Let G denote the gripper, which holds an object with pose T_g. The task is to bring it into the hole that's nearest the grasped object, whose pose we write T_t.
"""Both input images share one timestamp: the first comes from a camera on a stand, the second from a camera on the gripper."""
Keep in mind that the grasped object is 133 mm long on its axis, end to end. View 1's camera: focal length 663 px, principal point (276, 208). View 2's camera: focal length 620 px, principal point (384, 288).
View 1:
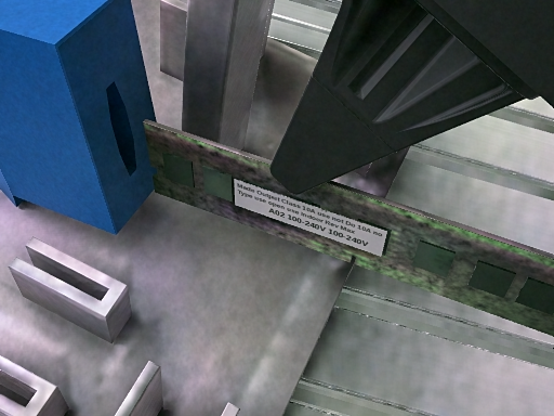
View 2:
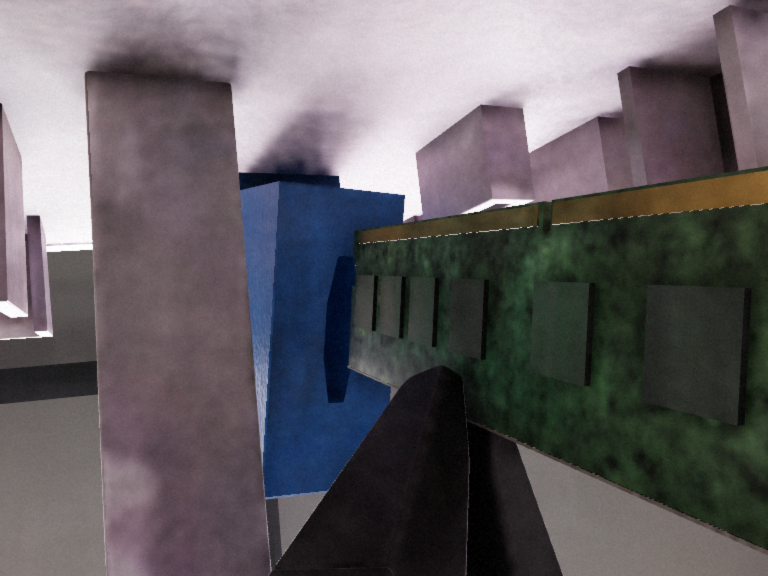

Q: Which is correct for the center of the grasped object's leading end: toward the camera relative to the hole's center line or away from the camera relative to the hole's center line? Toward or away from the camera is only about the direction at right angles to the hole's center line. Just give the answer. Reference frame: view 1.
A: Away
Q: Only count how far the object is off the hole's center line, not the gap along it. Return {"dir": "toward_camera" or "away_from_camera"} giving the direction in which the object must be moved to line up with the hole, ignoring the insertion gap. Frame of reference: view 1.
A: {"dir": "toward_camera"}
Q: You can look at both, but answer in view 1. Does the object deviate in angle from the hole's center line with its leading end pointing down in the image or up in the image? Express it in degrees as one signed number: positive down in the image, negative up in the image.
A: -1
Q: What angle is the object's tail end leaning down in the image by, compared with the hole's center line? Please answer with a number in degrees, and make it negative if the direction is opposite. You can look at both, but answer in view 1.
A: 1
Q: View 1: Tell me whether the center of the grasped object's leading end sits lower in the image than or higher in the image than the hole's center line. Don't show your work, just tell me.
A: Lower
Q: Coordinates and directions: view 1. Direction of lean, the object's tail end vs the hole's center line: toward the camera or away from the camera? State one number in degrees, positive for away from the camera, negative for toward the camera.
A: 4
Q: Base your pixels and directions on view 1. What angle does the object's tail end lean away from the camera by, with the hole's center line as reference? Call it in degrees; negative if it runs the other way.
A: 4
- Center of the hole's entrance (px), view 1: (122, 131)
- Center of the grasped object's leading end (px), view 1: (150, 157)
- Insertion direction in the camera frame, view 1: [-0.90, -0.30, 0.31]
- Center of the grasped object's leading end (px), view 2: (353, 299)
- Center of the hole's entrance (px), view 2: (340, 330)
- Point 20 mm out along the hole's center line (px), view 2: (373, 344)
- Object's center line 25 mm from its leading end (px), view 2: (398, 305)
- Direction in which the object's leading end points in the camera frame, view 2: [-0.39, -0.03, 0.92]
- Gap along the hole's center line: 8 mm
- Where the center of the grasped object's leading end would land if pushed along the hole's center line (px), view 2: (340, 295)
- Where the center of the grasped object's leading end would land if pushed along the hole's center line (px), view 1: (128, 150)
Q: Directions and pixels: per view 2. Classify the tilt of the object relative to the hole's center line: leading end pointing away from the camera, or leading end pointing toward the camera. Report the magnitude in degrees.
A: 3° away
